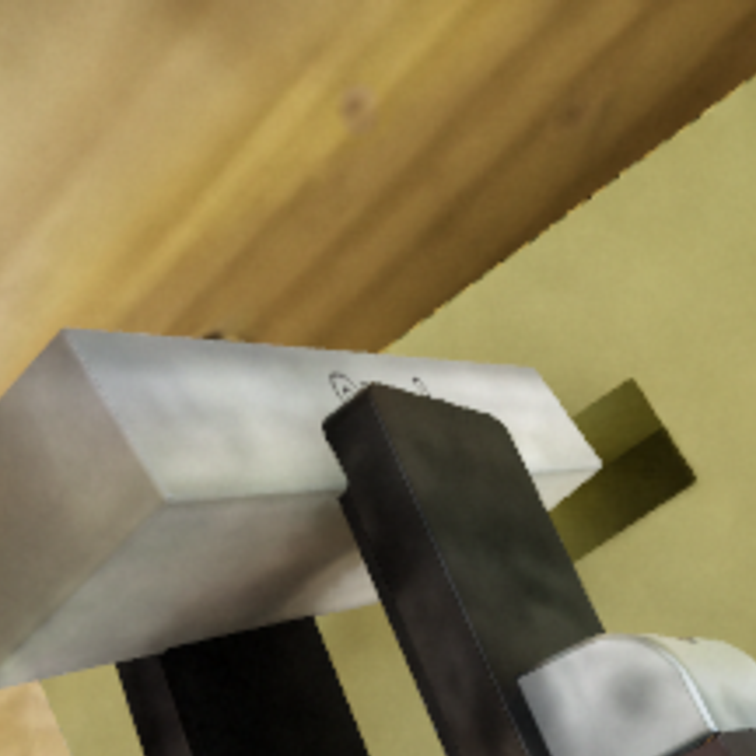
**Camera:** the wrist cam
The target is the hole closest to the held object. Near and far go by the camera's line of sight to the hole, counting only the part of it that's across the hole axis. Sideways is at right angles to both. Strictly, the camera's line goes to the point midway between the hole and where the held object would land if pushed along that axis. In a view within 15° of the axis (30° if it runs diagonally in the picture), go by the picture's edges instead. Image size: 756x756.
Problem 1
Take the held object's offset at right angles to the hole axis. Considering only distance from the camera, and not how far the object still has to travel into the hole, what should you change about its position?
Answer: Move it closer to the camera
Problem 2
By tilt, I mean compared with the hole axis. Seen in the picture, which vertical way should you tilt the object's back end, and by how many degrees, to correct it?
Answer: Up, 14°
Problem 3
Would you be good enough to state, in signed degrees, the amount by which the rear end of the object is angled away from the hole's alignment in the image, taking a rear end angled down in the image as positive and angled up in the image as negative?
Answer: +14°
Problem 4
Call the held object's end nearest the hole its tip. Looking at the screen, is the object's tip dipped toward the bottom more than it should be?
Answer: No
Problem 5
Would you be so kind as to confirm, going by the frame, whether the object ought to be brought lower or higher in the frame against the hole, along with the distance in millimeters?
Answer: Higher, 4.1 mm
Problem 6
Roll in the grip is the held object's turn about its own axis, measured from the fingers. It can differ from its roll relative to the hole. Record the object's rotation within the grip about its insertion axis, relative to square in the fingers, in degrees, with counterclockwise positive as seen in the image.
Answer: +5°
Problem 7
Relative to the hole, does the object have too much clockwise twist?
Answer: No.
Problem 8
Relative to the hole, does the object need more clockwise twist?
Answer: Yes.
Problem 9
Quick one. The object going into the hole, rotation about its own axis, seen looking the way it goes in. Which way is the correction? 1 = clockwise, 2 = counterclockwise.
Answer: 1
